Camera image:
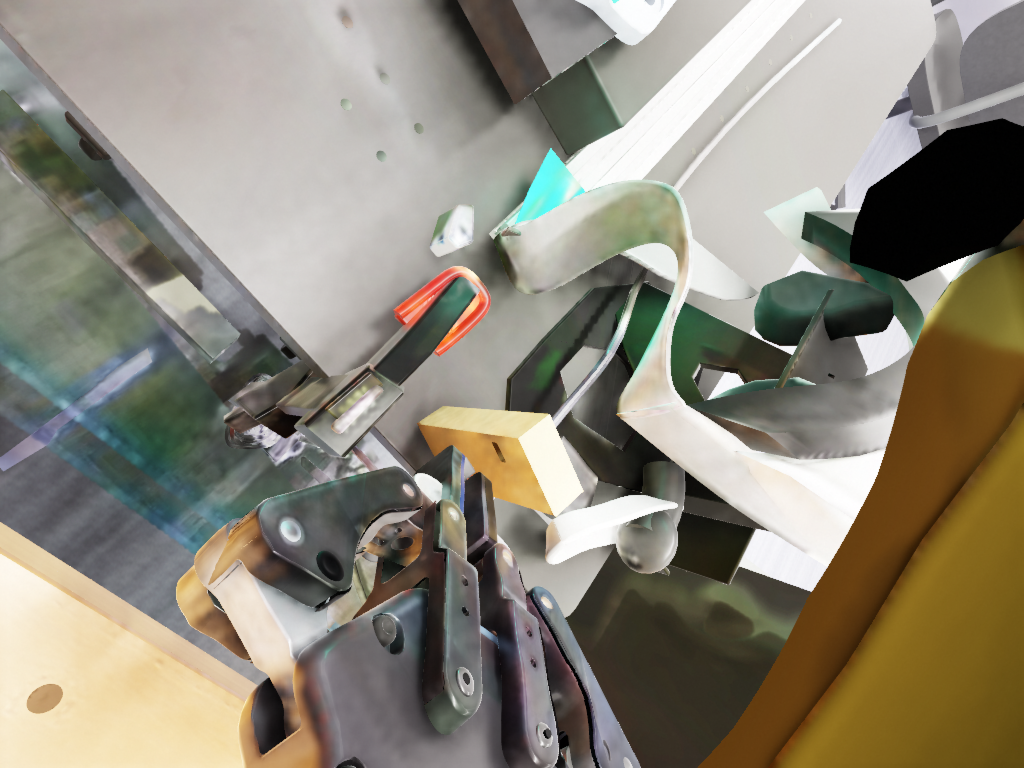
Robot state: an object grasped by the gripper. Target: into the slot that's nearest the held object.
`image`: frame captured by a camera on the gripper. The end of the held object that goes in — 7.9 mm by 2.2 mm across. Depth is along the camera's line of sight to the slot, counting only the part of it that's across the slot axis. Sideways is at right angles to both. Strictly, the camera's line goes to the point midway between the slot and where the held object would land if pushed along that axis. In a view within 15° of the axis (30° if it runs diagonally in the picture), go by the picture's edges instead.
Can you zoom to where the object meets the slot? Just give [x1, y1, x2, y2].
[430, 400, 530, 500]
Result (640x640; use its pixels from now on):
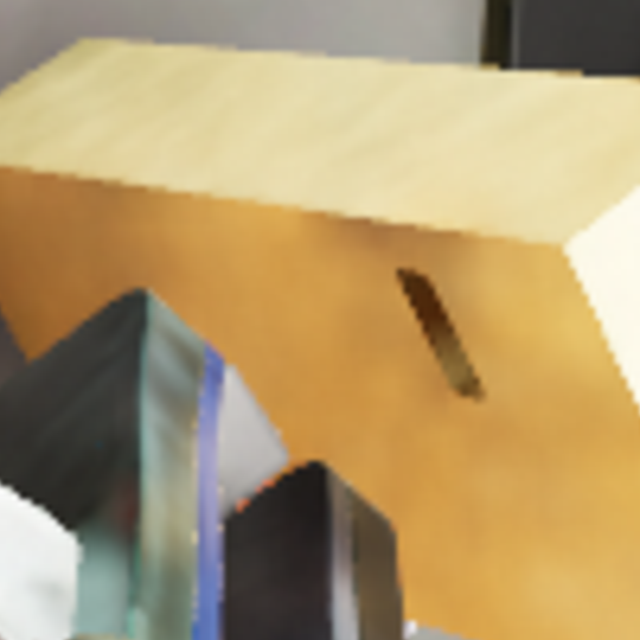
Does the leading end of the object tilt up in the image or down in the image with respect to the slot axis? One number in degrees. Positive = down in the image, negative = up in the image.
-2.1
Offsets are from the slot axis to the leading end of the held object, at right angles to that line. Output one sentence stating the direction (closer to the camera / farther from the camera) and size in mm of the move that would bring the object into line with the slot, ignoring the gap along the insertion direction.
Move it 8 mm closer to the camera.
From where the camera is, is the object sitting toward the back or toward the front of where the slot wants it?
back
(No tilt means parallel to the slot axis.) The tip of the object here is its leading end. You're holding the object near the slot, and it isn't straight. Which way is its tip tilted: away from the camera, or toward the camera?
toward
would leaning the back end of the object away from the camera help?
no
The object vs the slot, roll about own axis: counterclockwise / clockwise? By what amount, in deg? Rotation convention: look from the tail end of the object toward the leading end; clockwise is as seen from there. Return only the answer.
3.9° counterclockwise
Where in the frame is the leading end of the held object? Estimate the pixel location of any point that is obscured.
(259, 407)
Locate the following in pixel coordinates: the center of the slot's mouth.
(441, 335)
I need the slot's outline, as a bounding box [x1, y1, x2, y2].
[397, 269, 484, 400]
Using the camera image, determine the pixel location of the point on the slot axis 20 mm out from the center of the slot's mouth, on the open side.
(196, 524)
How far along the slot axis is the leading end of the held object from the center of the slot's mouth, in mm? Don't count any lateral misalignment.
9 mm
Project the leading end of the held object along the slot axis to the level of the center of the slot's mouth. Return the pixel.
(365, 326)
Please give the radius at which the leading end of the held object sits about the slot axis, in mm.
9
